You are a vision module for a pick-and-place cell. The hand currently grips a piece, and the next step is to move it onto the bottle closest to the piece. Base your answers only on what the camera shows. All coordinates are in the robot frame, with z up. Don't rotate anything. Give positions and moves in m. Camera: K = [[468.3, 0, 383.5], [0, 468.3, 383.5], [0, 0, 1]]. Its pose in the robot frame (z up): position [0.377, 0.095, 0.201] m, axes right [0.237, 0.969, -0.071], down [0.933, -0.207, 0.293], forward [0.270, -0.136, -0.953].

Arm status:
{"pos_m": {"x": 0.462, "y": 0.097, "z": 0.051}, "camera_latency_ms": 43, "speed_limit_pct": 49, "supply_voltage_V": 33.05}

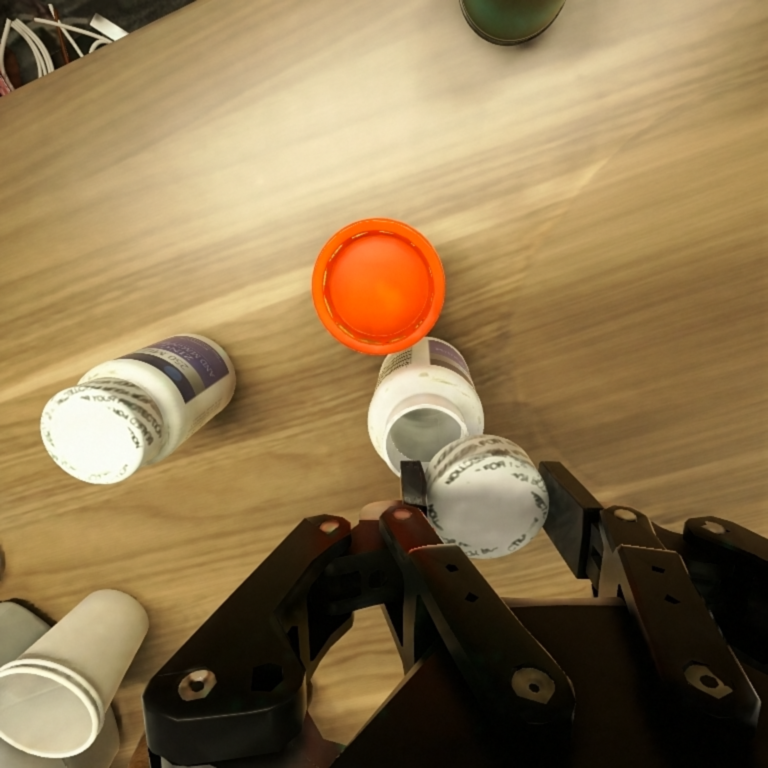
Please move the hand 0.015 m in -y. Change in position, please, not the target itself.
{"x": 0.000, "y": -0.015, "z": 0.000}
